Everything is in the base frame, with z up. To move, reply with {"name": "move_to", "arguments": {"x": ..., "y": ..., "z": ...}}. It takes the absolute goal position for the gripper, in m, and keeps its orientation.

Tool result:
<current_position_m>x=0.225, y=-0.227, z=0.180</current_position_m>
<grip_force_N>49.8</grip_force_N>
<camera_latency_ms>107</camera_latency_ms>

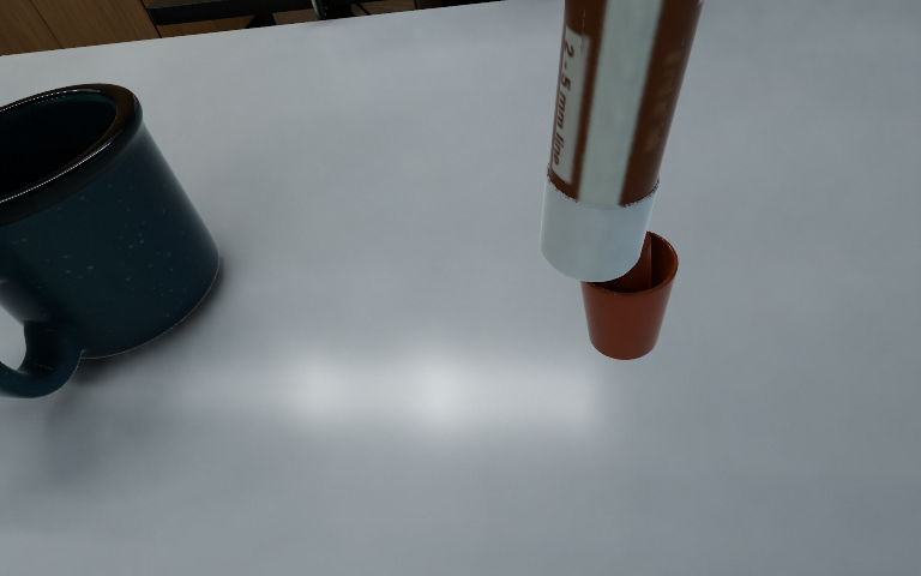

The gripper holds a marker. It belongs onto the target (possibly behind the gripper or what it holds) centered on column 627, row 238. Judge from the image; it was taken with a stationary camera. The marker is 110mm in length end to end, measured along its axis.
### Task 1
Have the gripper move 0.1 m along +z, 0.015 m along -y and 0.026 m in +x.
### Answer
{"name": "move_to", "arguments": {"x": 0.251, "y": -0.242, "z": 0.280}}
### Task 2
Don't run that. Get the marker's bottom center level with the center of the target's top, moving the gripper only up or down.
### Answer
{"name": "move_to", "arguments": {"x": 0.225, "y": -0.227, "z": 0.177}}
